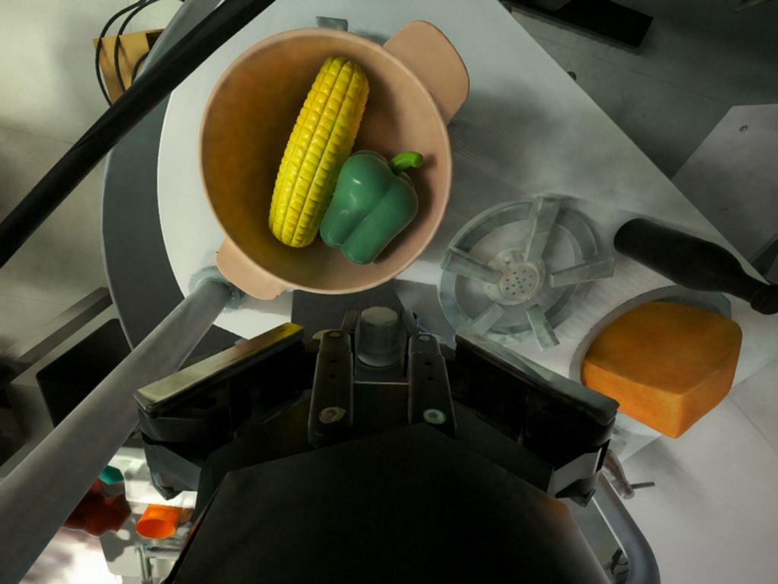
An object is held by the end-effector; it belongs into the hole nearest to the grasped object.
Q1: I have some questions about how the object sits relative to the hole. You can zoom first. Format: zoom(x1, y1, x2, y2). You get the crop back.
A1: zoom(320, 280, 440, 400)
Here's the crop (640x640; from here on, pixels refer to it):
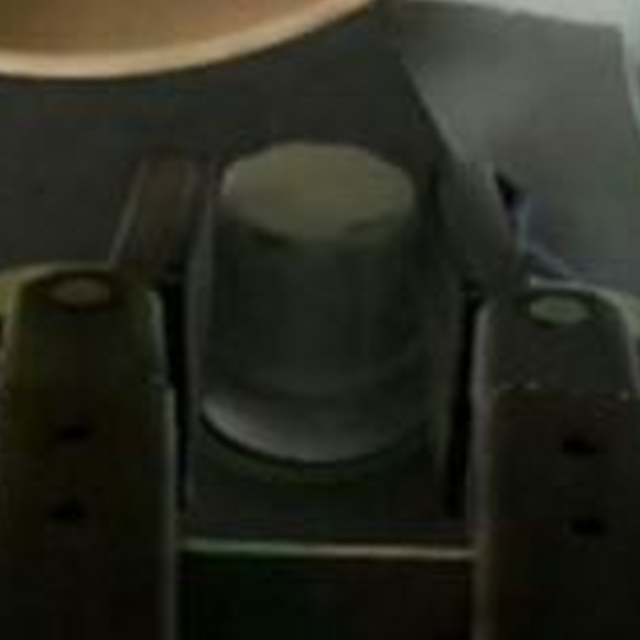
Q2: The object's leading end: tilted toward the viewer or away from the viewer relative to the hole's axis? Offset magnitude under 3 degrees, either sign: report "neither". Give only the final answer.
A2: neither
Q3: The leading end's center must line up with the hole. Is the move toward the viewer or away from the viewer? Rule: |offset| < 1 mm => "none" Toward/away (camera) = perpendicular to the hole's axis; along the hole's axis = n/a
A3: away
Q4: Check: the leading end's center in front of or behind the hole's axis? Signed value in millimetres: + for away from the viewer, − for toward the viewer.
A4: -4.6
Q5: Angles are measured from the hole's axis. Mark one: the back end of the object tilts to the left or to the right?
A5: right
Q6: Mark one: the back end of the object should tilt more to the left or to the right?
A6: left
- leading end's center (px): [314, 386]
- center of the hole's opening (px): [315, 376]
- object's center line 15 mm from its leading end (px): [315, 265]
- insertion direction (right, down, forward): [0.03, 0.88, 0.48]
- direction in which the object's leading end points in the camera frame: [-0.02, 0.89, 0.46]
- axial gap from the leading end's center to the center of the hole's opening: 2.4 mm
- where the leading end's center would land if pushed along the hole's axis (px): [315, 404]
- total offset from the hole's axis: 4.6 mm
